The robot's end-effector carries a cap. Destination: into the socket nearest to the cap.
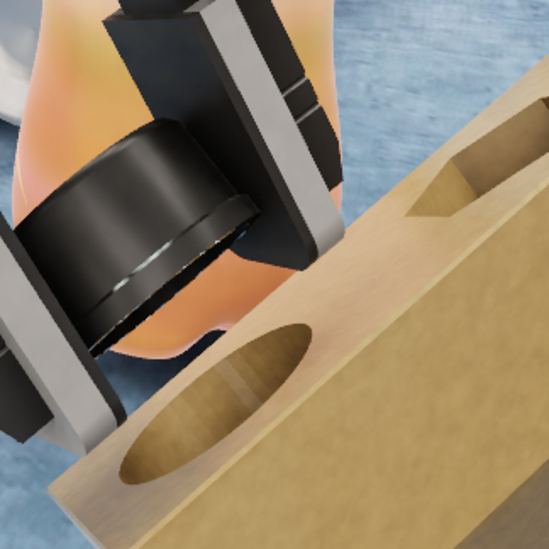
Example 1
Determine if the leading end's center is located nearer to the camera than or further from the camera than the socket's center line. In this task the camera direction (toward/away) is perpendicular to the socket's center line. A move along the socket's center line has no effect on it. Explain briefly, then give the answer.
Leading end at [163, 295], socket at [214, 401]
Gap along the axis ≈ 18.8 mm
Pushed straight in, it lands at [251, 406]
Its miss has a component of 26.8 px nearer to the camera
Scale that way ≈ 2.02 px/mm
Offset = 26.8 / 2.02 = 13.3 mm
Final answer: Nearer
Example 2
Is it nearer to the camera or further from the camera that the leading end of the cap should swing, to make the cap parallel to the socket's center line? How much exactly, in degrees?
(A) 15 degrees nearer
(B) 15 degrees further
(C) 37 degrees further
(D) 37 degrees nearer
B
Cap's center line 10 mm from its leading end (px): [113, 236]
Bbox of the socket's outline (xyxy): [119, 323, 312, 484]
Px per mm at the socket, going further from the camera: 1.9
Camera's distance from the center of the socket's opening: 21.3 cm
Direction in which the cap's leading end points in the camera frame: [0.65, 0.76, -0.04]
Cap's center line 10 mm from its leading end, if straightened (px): [114, 235]
